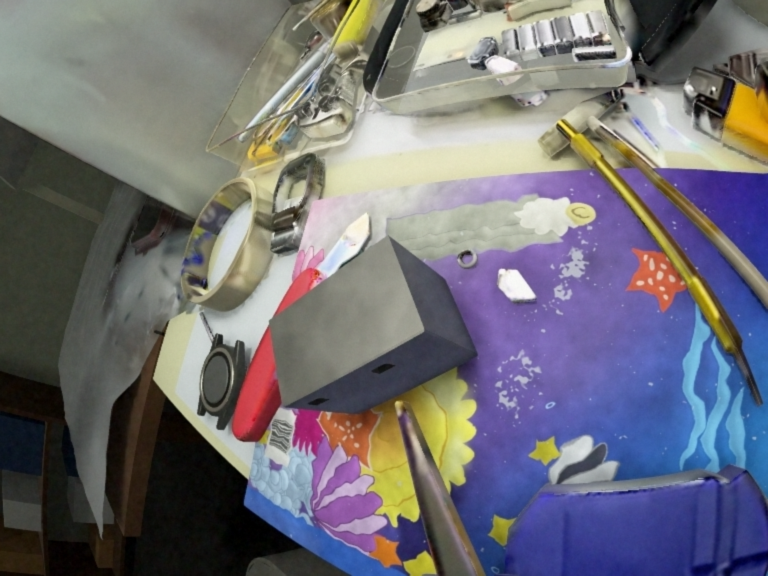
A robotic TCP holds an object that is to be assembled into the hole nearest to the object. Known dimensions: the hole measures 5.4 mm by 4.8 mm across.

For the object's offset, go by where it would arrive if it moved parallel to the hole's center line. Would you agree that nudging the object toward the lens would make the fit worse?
Yes
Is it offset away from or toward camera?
Toward
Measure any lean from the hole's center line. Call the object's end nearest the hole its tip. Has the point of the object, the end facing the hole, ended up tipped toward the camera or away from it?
Away from it
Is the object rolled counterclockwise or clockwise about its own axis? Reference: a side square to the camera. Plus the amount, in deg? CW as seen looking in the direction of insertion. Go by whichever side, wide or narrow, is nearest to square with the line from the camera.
30° counterclockwise
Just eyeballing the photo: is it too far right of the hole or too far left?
It's too far right.
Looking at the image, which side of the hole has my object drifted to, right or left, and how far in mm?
Right, 1.8 mm
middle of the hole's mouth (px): (382, 368)
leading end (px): (400, 401)
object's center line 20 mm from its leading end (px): (427, 477)
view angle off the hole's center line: 70°
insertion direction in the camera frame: [-0.28, -0.81, 0.52]
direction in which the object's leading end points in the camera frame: [-0.27, -0.69, 0.67]
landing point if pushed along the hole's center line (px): (387, 360)
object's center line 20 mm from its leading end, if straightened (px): (426, 480)
